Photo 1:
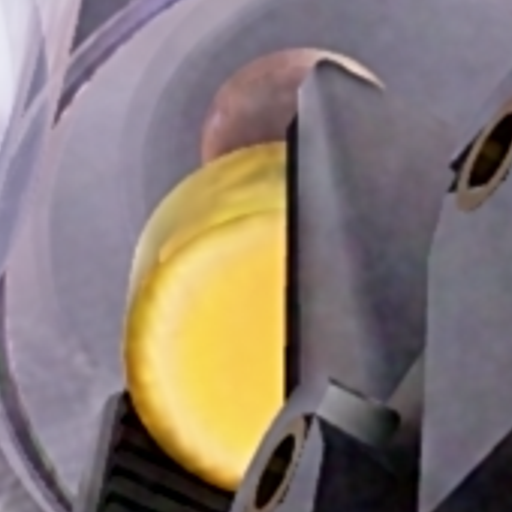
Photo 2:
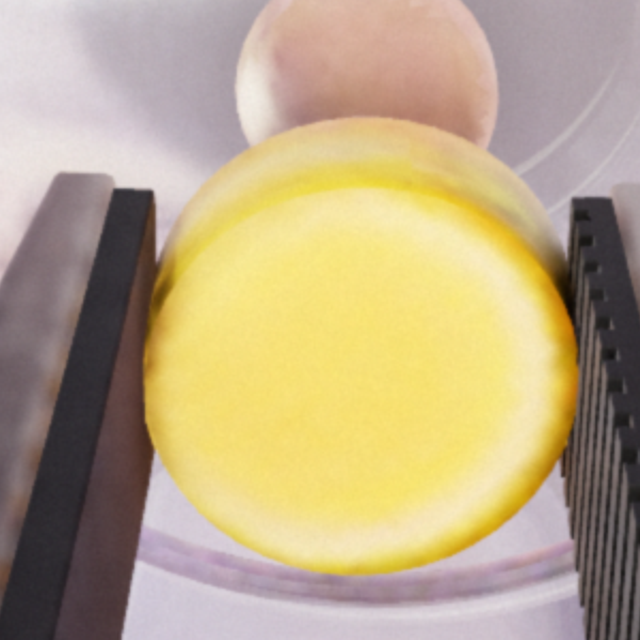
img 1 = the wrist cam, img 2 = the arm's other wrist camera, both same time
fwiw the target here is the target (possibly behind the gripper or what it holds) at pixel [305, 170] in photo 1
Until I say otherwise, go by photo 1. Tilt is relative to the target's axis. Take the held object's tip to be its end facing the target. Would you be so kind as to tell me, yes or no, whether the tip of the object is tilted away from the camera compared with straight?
No

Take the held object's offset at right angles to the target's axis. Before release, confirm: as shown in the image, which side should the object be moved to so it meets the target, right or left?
Right
